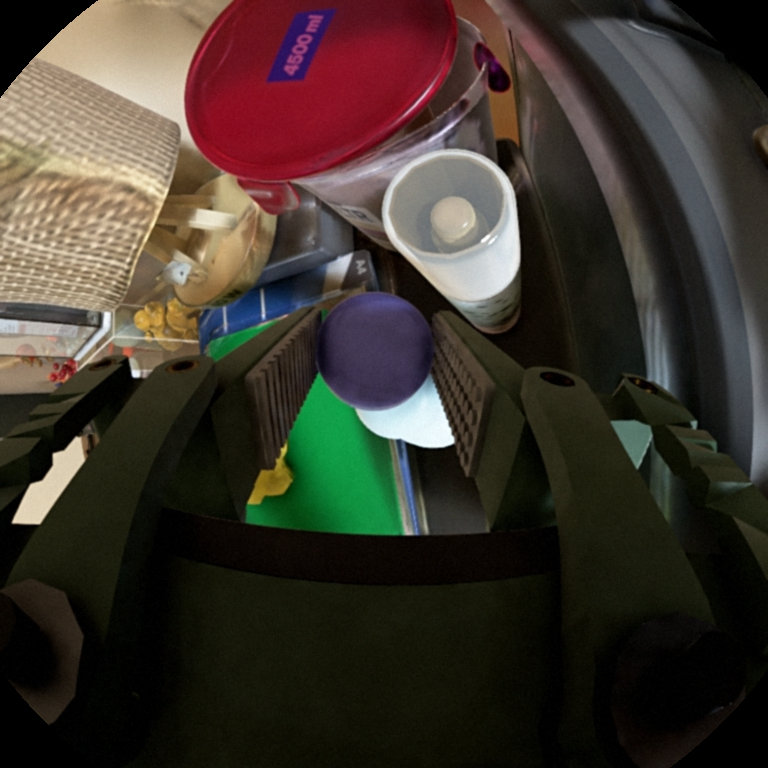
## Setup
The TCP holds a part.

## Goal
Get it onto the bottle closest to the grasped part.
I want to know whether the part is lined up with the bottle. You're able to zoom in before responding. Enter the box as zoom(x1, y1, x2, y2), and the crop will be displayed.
zoom(220, 210, 480, 470)
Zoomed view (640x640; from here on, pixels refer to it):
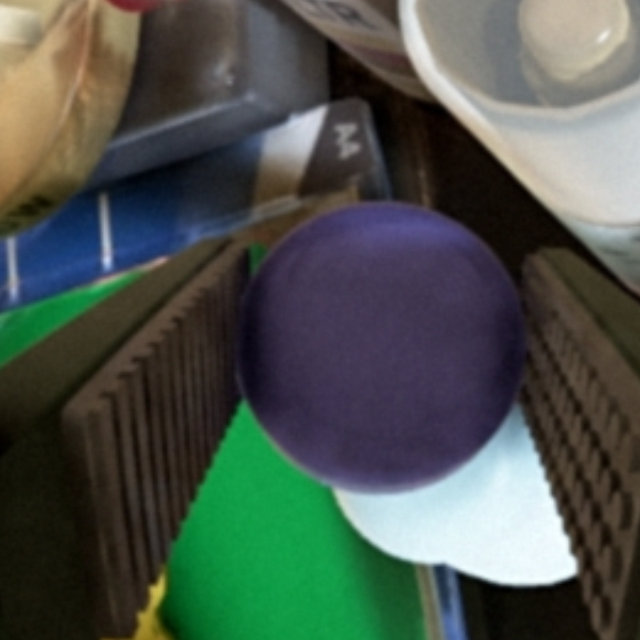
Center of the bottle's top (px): (424, 451)
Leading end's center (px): (379, 360)
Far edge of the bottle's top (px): (324, 451)
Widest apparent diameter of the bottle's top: 226 px
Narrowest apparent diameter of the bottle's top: 209 px
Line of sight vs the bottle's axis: 22°
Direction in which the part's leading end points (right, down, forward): [-0.04, 0.18, 0.98]
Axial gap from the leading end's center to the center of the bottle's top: 10.9 mm
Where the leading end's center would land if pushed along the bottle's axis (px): (406, 363)
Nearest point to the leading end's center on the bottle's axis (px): (398, 455)
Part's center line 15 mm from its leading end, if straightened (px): (334, 356)
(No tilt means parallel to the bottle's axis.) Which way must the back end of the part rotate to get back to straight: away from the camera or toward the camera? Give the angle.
Away from the camera, 26°
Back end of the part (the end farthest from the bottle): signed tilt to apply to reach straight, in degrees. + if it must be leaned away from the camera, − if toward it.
26°
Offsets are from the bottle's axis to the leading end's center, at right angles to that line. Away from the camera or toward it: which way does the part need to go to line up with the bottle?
toward
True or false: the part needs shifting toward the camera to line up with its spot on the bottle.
True
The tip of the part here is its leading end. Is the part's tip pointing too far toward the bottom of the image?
Yes
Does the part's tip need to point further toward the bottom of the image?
No
